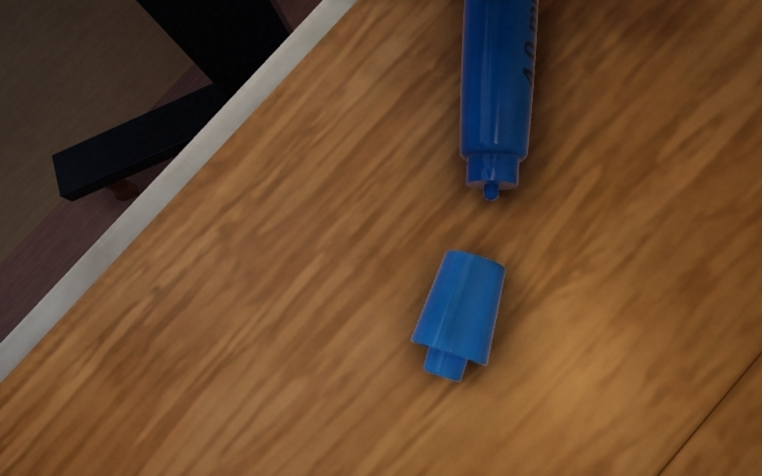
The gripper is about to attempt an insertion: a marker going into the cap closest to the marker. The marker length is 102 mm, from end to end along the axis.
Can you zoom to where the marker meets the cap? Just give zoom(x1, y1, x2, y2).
zoom(400, 30, 700, 330)
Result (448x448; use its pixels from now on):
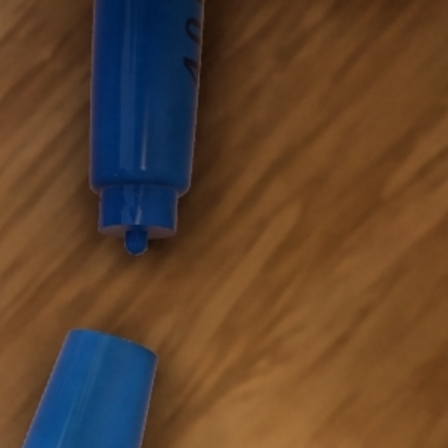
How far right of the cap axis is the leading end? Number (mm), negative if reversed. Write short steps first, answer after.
Leading end at [135, 255], cap at [113, 344]
Gap along the axis ≈ 15.4 mm
Pushed straight in, it lands at [108, 345]
Its miss has a component of 3.8 px left
Scale that way ≈ 6.48 px/mm
Offset = 3.8 / 6.48 = 0.6 mm
Final answer: -0.6
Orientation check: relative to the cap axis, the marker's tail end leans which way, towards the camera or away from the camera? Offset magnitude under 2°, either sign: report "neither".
Towards
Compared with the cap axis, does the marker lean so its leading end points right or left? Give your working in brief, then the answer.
Leading end at [135, 255]
30 mm back along its center line: [144, 74]
If it were straight, that would be at [185, 88]
The difference has a component of 42.4 px left
At about 6.11 px/mm, that's 42.4 / 6.11 = 6.9 mm
Its tail end leans asin(6.9 / 30) = 13° that way, so its leading end points right
Final answer: Right
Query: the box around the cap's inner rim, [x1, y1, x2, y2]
[73, 330, 153, 357]
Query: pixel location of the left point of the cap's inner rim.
[72, 332]
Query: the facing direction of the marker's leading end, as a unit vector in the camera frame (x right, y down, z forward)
[-0.07, 0.99, -0.09]
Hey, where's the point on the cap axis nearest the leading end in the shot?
[140, 252]
